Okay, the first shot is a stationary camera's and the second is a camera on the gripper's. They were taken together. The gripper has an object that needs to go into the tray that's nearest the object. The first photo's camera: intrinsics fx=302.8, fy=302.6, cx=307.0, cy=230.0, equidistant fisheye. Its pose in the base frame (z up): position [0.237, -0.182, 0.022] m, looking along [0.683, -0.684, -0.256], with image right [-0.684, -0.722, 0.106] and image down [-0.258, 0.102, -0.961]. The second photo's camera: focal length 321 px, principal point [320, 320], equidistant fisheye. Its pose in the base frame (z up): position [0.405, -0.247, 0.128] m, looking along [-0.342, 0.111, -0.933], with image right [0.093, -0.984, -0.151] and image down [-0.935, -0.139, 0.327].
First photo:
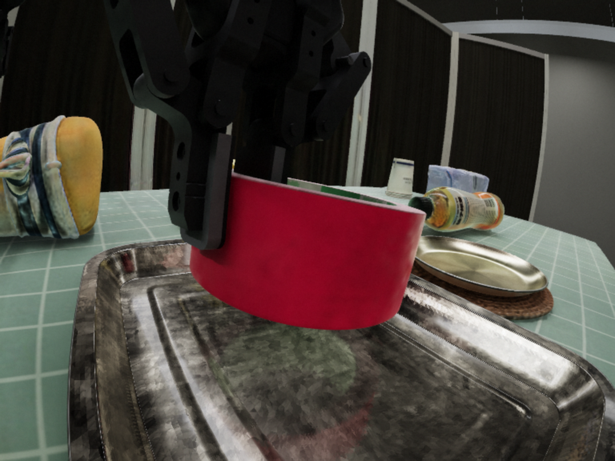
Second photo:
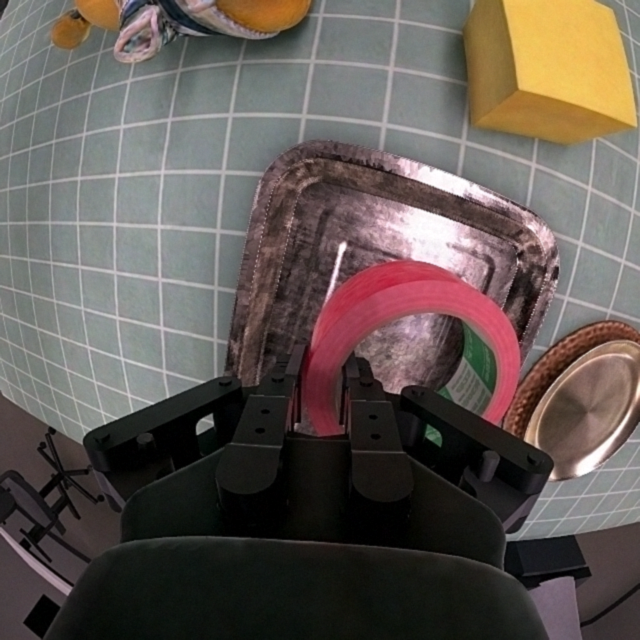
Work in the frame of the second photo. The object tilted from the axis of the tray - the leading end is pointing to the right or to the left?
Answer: left

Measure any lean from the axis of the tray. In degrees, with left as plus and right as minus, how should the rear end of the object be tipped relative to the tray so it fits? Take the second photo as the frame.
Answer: +6°

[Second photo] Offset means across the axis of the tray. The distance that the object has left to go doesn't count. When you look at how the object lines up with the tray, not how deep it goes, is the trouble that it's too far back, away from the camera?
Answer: No

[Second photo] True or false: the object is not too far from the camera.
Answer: True

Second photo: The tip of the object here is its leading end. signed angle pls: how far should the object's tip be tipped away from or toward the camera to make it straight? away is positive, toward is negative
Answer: +2°

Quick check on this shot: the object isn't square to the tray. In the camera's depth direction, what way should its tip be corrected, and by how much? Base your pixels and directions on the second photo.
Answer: Away from the camera, 2°

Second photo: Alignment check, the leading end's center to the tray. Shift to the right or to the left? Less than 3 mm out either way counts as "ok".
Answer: left
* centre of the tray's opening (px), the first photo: [309, 328]
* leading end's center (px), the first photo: [296, 275]
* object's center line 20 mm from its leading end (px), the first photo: [304, 235]
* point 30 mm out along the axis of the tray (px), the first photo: [317, 260]
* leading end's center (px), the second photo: [402, 351]
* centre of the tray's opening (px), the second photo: [369, 378]
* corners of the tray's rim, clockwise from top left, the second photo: [282, 150], [556, 240], [415, 513], [227, 463]
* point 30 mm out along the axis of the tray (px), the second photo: [368, 405]
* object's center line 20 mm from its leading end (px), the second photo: [409, 368]
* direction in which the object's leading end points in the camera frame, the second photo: [0.04, -0.35, 0.93]
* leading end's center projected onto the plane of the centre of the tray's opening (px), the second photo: [400, 343]
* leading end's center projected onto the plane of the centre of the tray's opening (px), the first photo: [294, 294]

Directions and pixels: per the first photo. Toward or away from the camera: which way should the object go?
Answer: Toward the camera

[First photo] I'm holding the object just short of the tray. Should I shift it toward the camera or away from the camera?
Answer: I should shift it toward the camera.
